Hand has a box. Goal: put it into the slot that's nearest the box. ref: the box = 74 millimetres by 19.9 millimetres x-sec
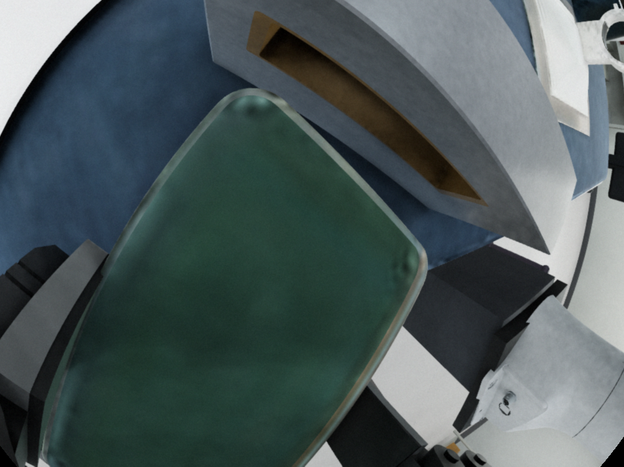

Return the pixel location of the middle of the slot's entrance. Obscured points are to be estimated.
[383, 125]
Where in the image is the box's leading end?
[346, 187]
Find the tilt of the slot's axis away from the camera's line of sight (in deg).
69 degrees
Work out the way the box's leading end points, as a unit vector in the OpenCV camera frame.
[0.51, -0.82, 0.24]
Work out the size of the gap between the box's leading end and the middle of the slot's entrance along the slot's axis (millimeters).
20.3 mm
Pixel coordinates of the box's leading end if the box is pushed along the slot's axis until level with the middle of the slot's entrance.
[382, 124]
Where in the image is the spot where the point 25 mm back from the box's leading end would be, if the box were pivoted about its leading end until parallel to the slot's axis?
[298, 268]
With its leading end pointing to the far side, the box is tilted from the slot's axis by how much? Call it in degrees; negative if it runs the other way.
18
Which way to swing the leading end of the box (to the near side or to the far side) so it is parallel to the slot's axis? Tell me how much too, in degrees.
Near side, 18 degrees
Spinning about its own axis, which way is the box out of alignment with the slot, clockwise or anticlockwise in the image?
It's out clockwise.
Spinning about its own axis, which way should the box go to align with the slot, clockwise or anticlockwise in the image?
It should go anticlockwise.
